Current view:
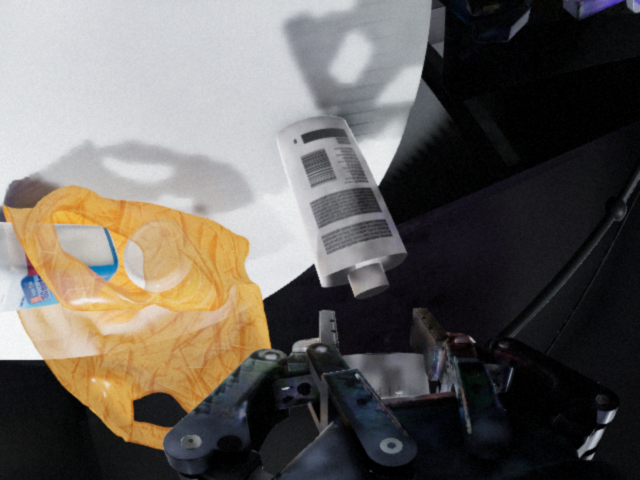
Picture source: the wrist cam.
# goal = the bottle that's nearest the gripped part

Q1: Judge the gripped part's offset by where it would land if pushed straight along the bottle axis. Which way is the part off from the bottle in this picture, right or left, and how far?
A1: Left, 9 mm

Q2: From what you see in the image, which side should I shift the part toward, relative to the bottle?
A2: The right

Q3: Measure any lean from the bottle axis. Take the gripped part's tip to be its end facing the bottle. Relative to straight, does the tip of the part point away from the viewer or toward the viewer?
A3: away

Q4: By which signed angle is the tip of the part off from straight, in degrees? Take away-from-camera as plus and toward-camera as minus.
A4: +16°

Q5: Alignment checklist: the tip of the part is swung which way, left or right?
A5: right

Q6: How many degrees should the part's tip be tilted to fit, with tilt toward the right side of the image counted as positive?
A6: -14°

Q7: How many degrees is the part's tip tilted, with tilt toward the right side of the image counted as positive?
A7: 14°
